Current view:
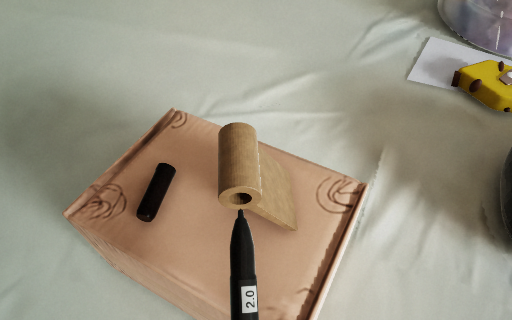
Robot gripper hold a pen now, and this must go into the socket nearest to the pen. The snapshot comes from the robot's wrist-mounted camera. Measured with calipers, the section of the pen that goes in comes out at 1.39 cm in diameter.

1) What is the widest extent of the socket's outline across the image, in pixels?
24
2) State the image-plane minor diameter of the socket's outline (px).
12
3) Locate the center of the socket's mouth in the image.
[240, 198]
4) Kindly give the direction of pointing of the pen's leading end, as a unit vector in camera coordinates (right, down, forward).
[-0.05, -0.94, 0.34]
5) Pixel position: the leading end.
[240, 208]
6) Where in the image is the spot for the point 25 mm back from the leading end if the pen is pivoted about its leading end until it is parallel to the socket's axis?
[242, 249]
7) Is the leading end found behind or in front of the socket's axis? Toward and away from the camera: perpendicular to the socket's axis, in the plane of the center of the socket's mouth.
in front
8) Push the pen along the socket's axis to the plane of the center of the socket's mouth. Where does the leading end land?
[239, 192]
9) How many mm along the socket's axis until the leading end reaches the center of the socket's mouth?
11.0 mm
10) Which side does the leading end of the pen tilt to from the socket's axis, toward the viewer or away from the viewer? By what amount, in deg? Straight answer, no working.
17° toward
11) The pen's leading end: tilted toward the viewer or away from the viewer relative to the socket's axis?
toward
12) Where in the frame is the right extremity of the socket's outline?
[252, 198]
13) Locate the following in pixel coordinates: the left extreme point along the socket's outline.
[228, 199]
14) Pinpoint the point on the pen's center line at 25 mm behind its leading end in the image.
[242, 252]
